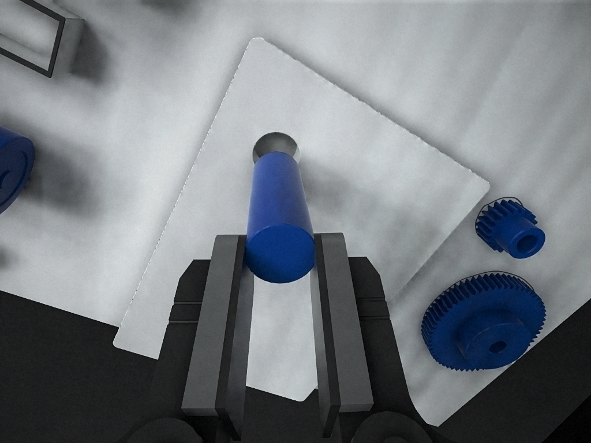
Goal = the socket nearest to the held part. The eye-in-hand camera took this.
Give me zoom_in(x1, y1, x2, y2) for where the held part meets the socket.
zoom_in(170, 70, 370, 270)
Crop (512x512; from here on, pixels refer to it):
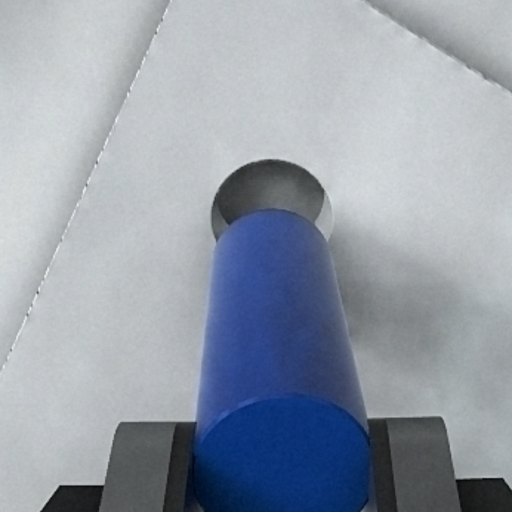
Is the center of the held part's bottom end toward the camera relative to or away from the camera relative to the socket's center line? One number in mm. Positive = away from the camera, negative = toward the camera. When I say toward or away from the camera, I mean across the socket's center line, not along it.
3.2
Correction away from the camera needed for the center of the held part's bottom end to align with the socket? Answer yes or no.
no
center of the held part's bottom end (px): [272, 265]
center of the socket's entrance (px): [272, 219]
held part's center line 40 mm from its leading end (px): [281, 420]
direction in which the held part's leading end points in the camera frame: [-0.07, -0.49, 0.87]
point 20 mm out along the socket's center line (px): [275, 271]
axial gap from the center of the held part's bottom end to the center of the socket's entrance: 9.5 mm
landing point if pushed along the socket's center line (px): [270, 241]
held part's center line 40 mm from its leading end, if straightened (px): [282, 417]
